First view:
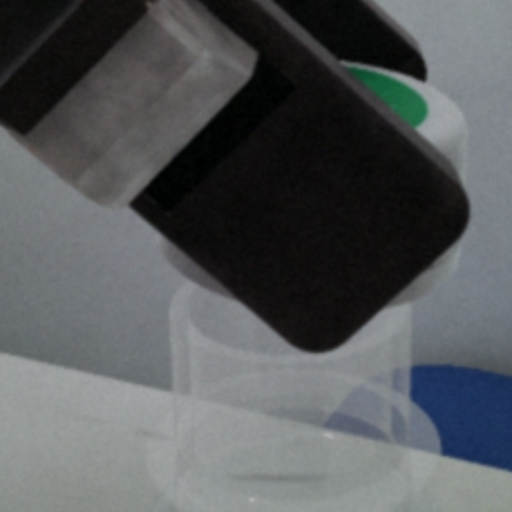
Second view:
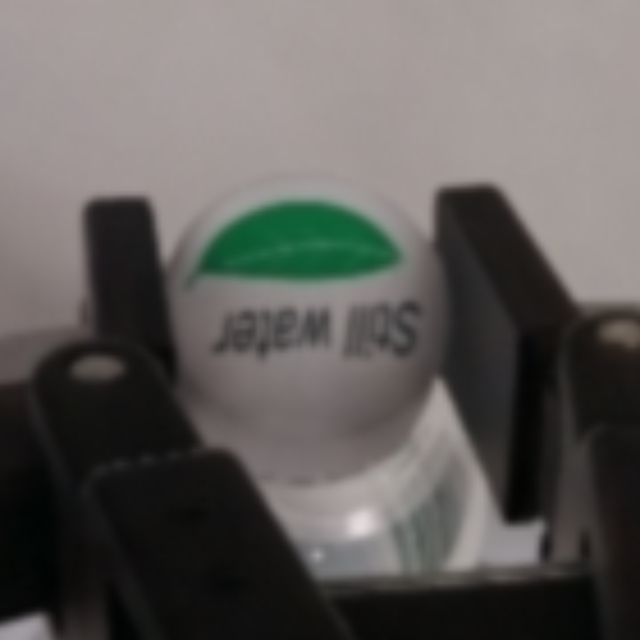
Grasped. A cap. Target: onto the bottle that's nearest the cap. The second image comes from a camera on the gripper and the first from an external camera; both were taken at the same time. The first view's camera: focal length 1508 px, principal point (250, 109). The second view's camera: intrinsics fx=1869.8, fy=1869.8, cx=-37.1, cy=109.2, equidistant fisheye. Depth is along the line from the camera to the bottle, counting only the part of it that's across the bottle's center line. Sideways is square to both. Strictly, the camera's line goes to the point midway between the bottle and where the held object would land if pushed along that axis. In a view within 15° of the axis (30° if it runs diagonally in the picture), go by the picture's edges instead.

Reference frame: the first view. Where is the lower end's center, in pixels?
(307, 242)
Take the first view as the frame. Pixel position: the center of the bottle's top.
(290, 303)
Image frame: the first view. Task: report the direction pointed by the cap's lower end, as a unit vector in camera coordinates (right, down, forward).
[-0.06, 0.93, 0.35]
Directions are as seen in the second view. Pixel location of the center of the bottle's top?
(344, 378)
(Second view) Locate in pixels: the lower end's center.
(293, 353)
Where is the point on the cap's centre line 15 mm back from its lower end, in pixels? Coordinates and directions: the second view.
(308, 302)
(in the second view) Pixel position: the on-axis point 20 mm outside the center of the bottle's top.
(366, 327)
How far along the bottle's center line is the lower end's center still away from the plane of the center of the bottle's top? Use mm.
4.2 mm
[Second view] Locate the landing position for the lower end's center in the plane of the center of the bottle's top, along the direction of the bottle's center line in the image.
(290, 363)
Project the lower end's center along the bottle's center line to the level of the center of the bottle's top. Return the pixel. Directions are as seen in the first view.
(308, 277)
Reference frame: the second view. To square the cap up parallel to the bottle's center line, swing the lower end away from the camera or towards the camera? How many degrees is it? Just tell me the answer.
away, 5 deg
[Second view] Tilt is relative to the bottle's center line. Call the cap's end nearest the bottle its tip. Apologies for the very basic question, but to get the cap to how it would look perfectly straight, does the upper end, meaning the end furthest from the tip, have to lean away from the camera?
No
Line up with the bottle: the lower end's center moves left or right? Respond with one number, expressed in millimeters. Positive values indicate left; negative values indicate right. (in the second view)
-6.5
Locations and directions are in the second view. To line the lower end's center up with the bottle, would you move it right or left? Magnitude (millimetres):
right, 6.5 mm
